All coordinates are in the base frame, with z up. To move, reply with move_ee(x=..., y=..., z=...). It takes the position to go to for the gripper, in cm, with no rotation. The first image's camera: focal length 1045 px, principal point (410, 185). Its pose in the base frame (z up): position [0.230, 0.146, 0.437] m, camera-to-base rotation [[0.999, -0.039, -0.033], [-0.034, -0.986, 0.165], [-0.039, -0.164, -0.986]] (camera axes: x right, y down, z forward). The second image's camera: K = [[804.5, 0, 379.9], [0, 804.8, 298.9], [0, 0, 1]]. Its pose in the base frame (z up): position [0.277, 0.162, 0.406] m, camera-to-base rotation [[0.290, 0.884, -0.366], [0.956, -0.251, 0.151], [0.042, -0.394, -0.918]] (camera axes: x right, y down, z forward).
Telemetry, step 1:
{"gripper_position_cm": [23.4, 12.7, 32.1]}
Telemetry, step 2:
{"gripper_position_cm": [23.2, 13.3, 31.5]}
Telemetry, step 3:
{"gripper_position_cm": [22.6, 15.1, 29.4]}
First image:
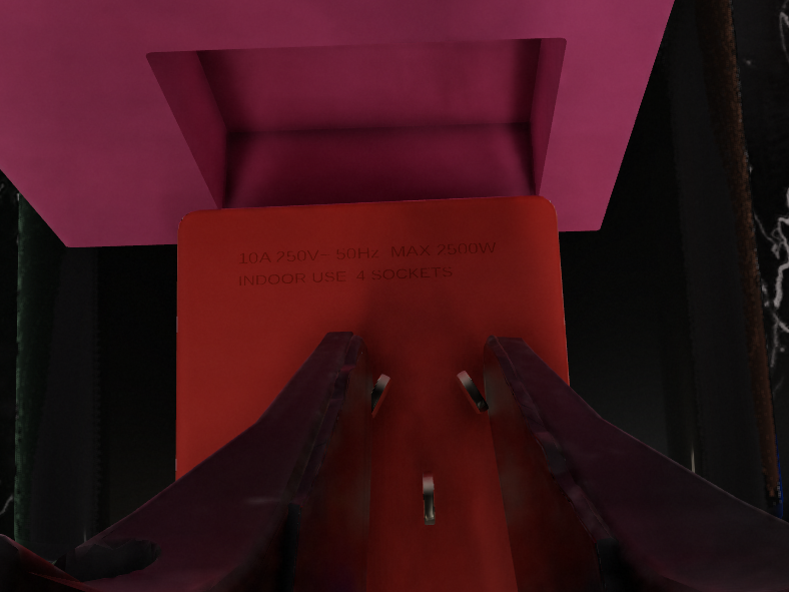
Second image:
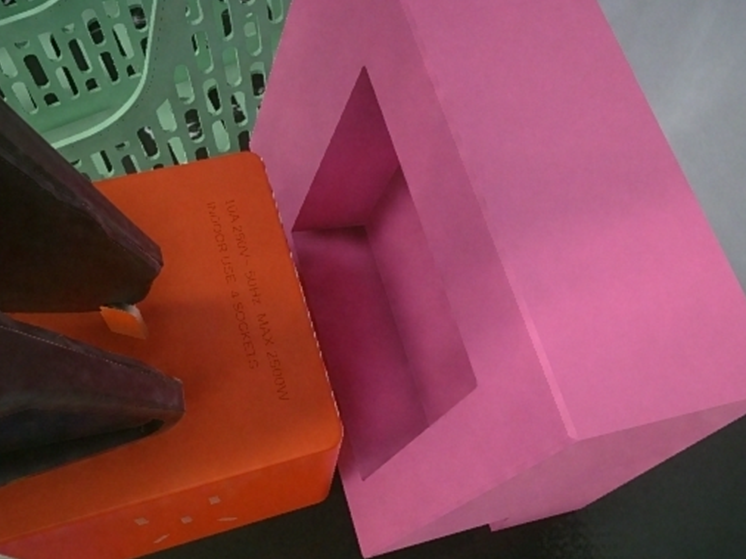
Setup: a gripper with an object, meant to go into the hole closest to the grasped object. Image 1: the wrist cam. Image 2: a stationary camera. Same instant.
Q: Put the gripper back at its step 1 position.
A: move_ee(x=23.4, y=12.7, z=32.1)
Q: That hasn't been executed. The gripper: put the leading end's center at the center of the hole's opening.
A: move_ee(x=22.7, y=16.4, z=31.2)
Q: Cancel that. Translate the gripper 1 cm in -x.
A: move_ee(x=21.6, y=15.1, z=29.4)
